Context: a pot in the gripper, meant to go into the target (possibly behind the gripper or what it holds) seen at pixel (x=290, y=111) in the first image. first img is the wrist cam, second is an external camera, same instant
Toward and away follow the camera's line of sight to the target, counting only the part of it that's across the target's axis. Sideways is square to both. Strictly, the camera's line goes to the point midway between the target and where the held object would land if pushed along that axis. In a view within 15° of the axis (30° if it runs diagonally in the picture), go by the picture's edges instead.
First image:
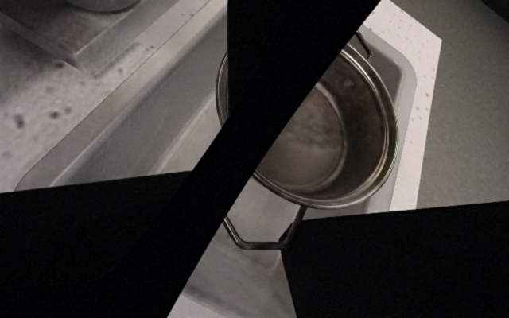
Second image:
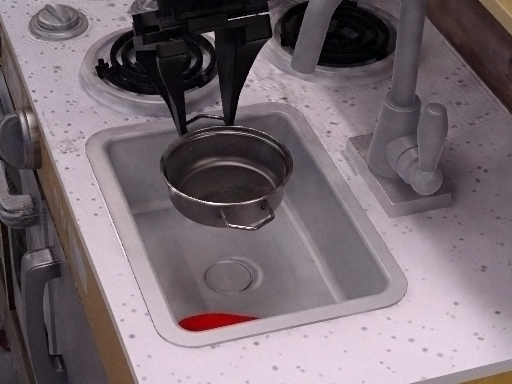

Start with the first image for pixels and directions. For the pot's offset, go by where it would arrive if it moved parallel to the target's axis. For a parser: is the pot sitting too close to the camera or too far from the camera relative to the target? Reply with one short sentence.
It is too close to the camera.
